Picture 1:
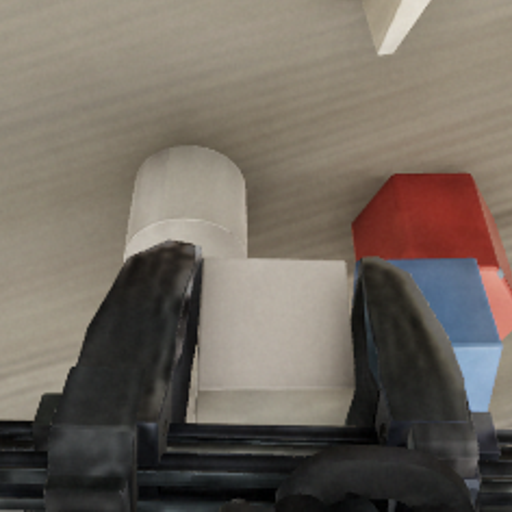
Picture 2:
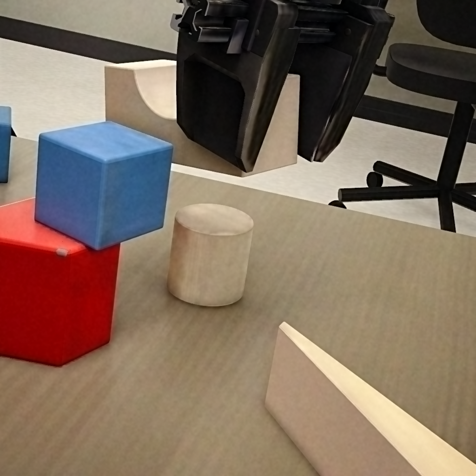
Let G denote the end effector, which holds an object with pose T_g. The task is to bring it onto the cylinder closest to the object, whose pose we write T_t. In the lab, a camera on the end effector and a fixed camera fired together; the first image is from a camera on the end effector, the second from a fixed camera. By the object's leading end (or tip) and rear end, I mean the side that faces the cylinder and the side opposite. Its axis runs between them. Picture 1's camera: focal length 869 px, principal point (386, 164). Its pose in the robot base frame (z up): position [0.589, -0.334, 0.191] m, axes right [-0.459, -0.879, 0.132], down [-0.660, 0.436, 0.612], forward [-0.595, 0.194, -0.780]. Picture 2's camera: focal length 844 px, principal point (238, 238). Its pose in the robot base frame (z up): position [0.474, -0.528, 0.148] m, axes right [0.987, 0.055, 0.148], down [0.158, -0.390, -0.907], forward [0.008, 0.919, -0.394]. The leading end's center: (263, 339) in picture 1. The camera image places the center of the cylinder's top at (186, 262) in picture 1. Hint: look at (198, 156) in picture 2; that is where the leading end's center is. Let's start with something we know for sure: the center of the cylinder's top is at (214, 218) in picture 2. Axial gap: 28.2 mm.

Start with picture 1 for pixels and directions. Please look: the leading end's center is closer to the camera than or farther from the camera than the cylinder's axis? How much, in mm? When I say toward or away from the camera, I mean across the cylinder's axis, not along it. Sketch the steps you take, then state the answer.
Picture 1: leading end at (263, 339), cylinder at (186, 262)
Picture 2: leading end at (198, 156), cylinder at (214, 218)
Let g be the gap along the axis, d the offset away from picture 1's camera, and s the offset to the right in picture 1
s ≈ 18.3 mm
In picture 1 it looks 16.6 mm out along the axis: 0.7 g + 0.72 d - 0.04 s = 16.6
In picture 2 it looks -8.4 mm across the axis (right is positive): -0.81 d - 0.59 s = -8.4
Solving: g = 27.8 mm, d = -3.0 mm
Answer: 3.0 mm closer
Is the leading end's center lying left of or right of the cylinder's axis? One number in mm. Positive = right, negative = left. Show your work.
Leading end at (263, 339), cylinder at (186, 262)
Gap along the axis ≈ 28.2 mm
Pushed straight on, it lands at (260, 253)
Its miss has a component of 74.2 px right
Scale that way ≈ 4.06 px/mm
Offset = 74.2 / 4.06 = 18.3 mm
Answer: +18.3
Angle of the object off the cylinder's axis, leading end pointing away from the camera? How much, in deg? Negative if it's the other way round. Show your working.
If it were straight, the object would be seen about 49° from end-on
It's seen about 59° from end-on
Its rear end leans 59 - 49 = 10° farther from the camera, so its leading end points closer to the camera
Answer: -10
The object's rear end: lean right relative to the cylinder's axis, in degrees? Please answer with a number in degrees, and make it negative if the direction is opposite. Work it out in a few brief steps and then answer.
Leading end at (263, 339)
10 mm back along its center line: (263, 379)
If it were straight, that would be at (264, 375)
The difference has a component of 0.2 px left
At about 4.63 px/mm, that's 0.2 / 4.63 = 0.0 mm
Its rear end leans asin(0.0 / 10) = 0° that way
Answer: 0
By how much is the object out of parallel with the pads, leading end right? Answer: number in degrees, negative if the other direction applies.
-4
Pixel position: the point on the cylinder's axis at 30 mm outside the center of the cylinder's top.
(180, 356)
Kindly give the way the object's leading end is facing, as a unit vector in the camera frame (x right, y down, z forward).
[-0.10, -0.74, 0.67]
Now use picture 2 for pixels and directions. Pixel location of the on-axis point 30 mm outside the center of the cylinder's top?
(226, 140)
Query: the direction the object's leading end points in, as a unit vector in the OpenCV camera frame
[-0.02, 0.95, 0.30]
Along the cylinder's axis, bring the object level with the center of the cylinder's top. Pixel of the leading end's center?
(188, 231)
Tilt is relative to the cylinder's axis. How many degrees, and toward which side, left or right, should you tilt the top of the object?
8 degrees, right
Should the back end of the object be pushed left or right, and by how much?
Right, 8°
